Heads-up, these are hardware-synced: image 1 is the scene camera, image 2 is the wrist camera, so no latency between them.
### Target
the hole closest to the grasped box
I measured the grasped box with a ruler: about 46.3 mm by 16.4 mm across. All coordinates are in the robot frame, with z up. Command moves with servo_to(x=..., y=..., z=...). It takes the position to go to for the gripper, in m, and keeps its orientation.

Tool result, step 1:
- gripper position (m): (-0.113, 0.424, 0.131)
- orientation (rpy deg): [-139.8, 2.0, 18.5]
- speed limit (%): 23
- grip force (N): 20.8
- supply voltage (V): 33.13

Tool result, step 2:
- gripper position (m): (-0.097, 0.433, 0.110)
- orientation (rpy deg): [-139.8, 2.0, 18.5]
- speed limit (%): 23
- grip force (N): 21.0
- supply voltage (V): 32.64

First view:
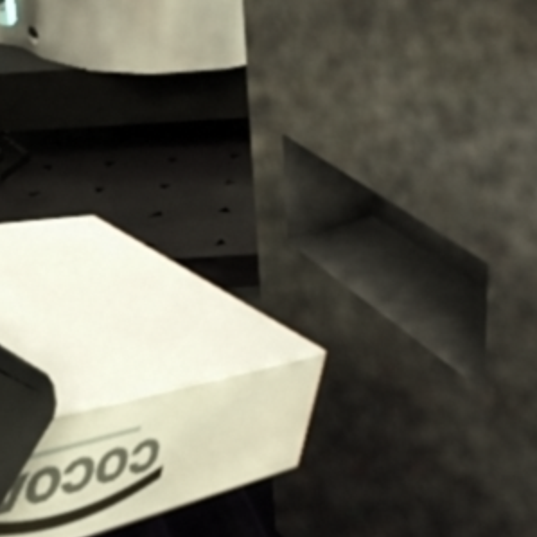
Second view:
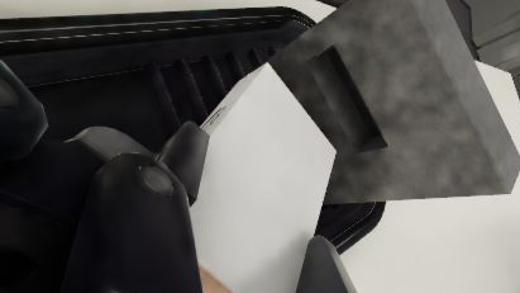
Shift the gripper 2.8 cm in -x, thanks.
servo_to(x=-0.125, y=0.433, z=0.110)
